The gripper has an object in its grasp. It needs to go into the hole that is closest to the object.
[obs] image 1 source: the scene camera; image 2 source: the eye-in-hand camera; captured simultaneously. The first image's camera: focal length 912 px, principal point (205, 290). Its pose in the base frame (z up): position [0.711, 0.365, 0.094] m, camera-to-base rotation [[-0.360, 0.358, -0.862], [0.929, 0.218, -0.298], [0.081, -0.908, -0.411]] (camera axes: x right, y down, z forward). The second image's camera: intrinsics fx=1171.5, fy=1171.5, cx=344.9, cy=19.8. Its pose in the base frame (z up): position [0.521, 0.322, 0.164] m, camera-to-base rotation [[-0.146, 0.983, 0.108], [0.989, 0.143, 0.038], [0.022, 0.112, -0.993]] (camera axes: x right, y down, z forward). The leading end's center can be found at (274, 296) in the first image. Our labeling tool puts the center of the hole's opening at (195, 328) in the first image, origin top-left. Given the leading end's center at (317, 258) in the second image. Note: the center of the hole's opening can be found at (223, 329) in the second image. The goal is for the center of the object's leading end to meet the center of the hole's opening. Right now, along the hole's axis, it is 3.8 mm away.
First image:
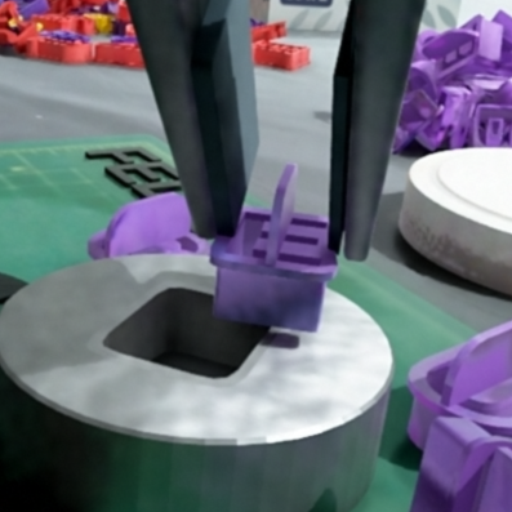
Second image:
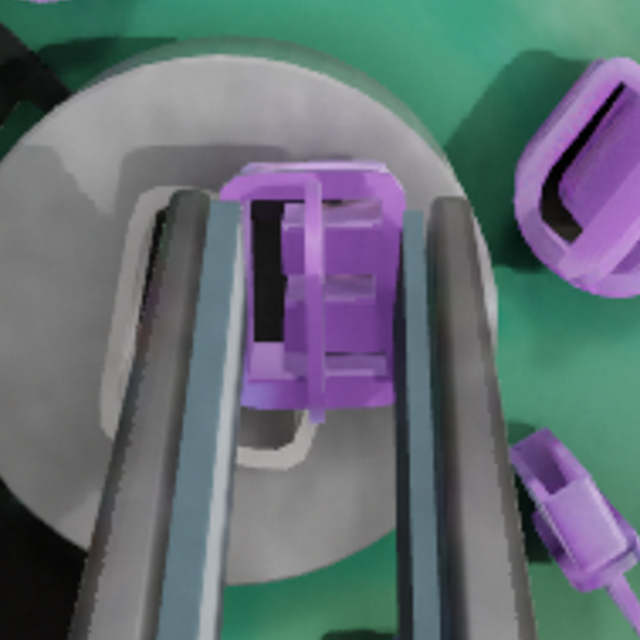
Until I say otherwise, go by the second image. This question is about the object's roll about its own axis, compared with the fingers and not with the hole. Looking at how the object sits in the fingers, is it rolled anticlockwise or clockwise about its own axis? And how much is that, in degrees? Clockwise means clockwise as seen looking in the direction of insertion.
Anticlockwise, 3°
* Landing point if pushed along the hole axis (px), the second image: (317, 248)
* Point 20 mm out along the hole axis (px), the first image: (204, 220)
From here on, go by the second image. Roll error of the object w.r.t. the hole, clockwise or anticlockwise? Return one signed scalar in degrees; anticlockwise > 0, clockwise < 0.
+11
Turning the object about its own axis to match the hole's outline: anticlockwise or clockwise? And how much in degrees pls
Clockwise, 11°
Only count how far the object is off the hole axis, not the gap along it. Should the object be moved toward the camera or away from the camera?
away from the camera
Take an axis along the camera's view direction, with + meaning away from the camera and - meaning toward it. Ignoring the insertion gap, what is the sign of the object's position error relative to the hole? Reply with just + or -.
-
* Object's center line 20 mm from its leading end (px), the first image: (285, 190)
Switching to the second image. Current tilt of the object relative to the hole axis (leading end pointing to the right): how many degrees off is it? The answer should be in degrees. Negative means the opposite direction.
+1
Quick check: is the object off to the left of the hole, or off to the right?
It's off to the right.
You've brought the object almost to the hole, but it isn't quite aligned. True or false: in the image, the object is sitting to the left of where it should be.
False
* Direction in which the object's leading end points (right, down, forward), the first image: [-0.07, 0.90, 0.42]
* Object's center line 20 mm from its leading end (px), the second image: (314, 321)
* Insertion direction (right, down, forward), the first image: [-0.08, 0.91, 0.41]
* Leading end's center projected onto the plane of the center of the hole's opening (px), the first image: (271, 315)
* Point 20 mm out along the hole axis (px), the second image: (207, 398)
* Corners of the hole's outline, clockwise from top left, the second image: (148, 199), (337, 232), (295, 455), (109, 425)
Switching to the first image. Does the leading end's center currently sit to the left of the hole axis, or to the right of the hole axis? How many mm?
Right, 13.3 mm
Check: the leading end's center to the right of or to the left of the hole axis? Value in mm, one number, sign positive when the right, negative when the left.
+13.3
